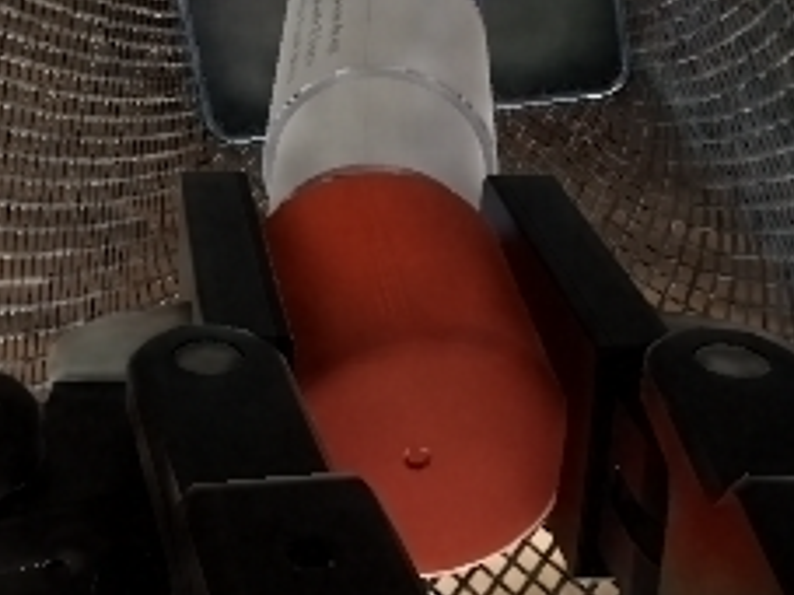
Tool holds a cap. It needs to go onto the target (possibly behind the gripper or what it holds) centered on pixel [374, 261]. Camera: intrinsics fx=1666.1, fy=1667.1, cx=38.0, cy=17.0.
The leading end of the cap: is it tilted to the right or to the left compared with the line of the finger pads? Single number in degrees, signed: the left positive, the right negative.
0

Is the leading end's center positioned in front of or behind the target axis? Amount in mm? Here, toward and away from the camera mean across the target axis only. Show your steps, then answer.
Leading end at (369, 291), target at (374, 261)
Gap along the axis ≈ 7.8 mm
Pushed straight on, it lands at (370, 248)
Its miss has a component of 12.8 px toward the viewer
Scale that way ≈ 8.37 px/mm
Offset = 12.8 / 8.37 = 1.5 mm
Final answer: In front, 1.5 mm

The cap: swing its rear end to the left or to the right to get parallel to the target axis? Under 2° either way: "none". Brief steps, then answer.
Leading end at (369, 291)
20 mm back along its center line: (405, 416)
If it were straight, that would be at (364, 418)
The difference has a component of 41.3 px to the right
At about 11.76 px/mm, that's 41.3 / 11.76 = 3.5 mm
Its rear end leans asin(3.5 / 20) = 10° that way, so its leading end points to the left
Final answer: Left

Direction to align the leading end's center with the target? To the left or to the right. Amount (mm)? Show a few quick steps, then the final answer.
Leading end at (369, 291), target at (374, 261)
Gap along the axis ≈ 7.8 mm
Pushed straight on, it lands at (370, 248)
Its miss has a component of 3.9 px to the left
Scale that way ≈ 9.98 px/mm
Offset = 3.9 / 9.98 = 0.4 mm
Final answer: Right, 0.4 mm
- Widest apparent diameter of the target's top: 230 px
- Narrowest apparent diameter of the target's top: 191 px
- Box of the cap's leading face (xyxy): [232, 171, 507, 403]
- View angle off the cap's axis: 34°
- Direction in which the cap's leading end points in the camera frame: [0.02, -0.39, 0.92]
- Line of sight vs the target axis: 32°
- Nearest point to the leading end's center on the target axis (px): (372, 304)
